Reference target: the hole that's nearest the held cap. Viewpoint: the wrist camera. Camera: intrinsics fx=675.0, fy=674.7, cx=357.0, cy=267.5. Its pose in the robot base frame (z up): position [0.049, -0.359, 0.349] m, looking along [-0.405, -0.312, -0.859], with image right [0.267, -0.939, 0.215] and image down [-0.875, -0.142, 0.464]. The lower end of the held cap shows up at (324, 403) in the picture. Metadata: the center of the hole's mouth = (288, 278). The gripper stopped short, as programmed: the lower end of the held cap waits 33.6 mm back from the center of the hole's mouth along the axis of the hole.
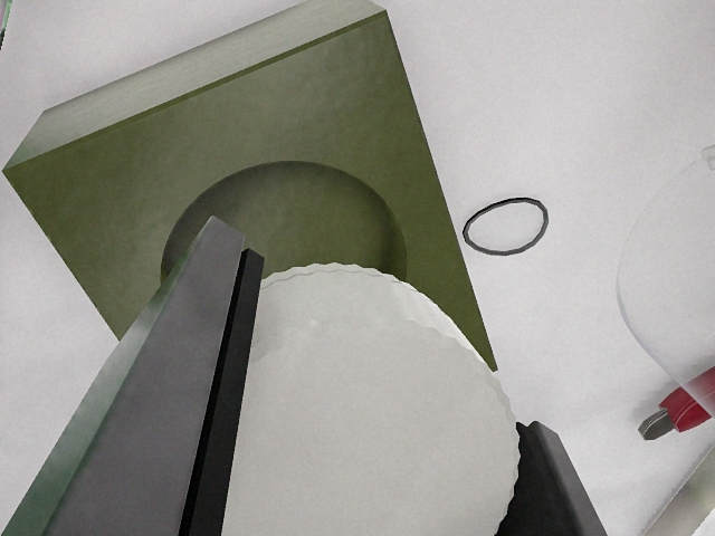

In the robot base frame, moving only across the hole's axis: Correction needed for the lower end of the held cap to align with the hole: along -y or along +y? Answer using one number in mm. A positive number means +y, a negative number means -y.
0
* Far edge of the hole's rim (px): (314, 373)
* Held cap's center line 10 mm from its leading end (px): (337, 445)
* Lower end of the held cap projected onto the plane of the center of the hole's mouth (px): (290, 279)
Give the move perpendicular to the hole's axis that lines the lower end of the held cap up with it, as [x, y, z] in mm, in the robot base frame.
[0.0, 0.4, 0.0]
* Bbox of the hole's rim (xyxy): [160, 161, 407, 378]
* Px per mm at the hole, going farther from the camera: 5.1
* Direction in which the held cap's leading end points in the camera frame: [-0.19, -0.30, 0.93]
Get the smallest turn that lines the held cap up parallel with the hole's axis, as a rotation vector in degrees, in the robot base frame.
[4, -10, 0]
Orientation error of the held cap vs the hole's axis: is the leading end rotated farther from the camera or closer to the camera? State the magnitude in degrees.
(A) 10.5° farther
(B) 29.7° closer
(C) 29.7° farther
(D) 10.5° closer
A
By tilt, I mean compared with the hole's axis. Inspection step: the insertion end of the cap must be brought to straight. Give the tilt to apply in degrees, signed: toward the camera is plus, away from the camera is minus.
10.5°
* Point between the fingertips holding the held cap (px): (342, 406)
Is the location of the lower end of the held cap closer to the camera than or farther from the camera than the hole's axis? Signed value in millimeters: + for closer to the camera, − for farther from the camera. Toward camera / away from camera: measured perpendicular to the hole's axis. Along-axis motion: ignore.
0
